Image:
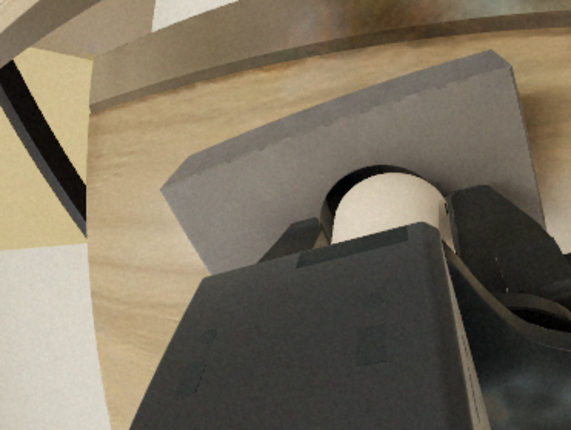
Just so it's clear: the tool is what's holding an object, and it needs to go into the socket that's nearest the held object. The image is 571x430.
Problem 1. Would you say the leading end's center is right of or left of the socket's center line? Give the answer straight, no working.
Right
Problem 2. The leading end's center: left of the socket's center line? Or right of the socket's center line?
Right
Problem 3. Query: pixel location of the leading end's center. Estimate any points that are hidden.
(392, 223)
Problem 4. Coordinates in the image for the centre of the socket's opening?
(381, 221)
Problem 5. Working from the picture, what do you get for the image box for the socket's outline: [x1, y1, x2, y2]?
[320, 164, 443, 270]
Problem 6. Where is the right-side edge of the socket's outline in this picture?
(443, 219)
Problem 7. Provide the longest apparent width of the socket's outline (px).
123 px
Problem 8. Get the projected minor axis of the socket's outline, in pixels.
105 px
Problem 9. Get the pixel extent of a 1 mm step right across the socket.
3.8
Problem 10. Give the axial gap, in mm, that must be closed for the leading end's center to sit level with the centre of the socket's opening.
1.9 mm
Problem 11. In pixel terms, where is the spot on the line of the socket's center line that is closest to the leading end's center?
(381, 224)
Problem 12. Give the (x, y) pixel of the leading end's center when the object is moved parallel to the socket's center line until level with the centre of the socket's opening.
(392, 220)
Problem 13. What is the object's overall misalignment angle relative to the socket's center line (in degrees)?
1 degree
